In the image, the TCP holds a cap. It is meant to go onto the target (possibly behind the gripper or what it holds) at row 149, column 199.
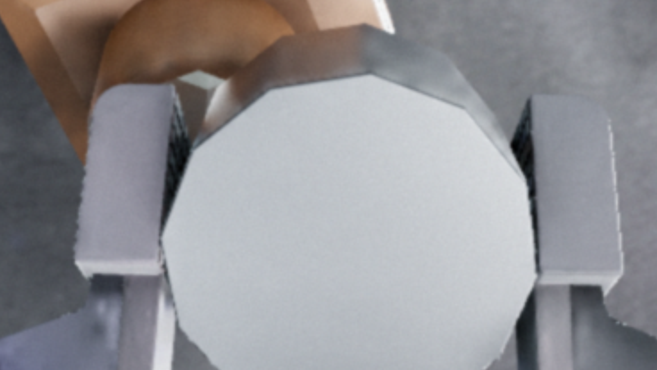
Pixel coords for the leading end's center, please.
(347, 177)
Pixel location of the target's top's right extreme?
(307, 144)
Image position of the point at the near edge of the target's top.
(192, 53)
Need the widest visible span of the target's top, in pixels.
216 px
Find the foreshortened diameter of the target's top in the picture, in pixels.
181 px
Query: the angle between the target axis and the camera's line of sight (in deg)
33°
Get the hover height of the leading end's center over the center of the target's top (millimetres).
7 mm
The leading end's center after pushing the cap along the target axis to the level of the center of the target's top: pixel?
(343, 145)
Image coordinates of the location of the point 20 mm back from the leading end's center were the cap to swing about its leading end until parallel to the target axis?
(364, 295)
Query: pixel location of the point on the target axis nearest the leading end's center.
(196, 182)
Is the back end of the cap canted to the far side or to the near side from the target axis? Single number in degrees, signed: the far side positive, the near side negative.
-15
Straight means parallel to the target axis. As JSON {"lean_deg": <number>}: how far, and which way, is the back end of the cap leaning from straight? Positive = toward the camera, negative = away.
{"lean_deg": 15}
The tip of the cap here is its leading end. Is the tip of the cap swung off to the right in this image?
Yes.
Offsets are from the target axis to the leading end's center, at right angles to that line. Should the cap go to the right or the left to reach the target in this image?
The left
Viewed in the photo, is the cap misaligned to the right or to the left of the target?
Right
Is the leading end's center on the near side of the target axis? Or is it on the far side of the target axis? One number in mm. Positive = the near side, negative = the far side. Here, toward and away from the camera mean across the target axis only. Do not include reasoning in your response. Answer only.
0
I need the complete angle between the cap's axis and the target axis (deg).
15°
